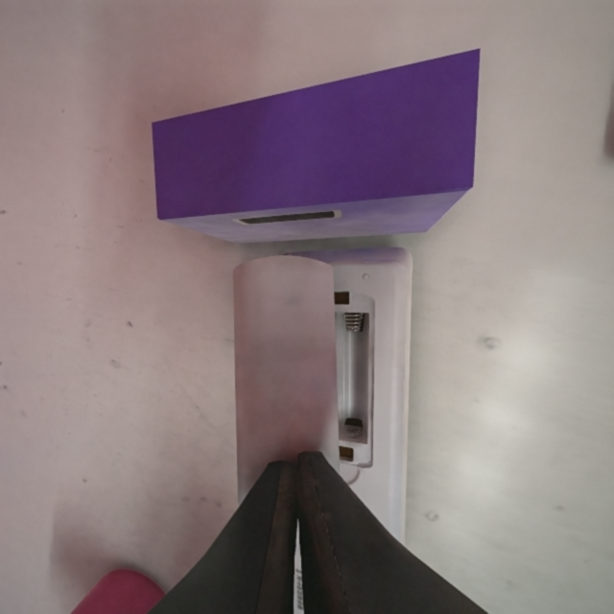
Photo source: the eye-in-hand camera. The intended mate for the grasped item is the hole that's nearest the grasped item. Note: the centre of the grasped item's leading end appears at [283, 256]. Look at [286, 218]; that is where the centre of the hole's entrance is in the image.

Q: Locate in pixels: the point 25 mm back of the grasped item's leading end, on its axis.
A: [286, 354]

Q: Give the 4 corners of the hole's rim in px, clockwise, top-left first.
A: [237, 219], [332, 210], [336, 217], [247, 224]

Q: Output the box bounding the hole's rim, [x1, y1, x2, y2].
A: [237, 210, 336, 224]

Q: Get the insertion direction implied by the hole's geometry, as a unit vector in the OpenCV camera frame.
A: [-0.01, -1.00, -0.09]

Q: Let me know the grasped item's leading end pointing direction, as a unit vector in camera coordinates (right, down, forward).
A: [-0.03, -1.00, 0.02]

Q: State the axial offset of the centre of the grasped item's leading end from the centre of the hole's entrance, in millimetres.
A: 12.1

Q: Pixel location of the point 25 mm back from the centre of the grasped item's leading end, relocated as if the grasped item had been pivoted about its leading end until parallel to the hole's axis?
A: [284, 352]

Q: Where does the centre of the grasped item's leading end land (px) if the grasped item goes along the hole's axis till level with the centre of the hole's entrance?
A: [282, 207]

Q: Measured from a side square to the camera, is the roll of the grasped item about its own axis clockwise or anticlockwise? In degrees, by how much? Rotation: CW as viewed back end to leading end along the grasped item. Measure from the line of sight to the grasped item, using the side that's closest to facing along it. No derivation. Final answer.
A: 1° anticlockwise

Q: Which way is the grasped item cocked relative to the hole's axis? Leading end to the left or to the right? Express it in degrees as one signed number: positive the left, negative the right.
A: 1

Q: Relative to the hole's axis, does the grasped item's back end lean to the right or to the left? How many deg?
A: 1° right

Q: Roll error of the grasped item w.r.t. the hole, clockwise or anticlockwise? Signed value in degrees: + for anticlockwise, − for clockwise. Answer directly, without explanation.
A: -19

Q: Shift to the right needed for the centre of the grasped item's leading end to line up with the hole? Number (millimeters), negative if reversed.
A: 0.9

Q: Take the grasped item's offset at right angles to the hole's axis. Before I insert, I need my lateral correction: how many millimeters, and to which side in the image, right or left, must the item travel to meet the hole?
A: 0.9 mm, right

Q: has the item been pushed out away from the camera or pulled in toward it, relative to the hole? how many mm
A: pulled in toward the camera, 9.6 mm

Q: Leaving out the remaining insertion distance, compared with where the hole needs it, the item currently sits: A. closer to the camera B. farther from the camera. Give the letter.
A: A

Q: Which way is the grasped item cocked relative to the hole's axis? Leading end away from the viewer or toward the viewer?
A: Away

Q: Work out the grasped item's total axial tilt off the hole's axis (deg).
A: 6
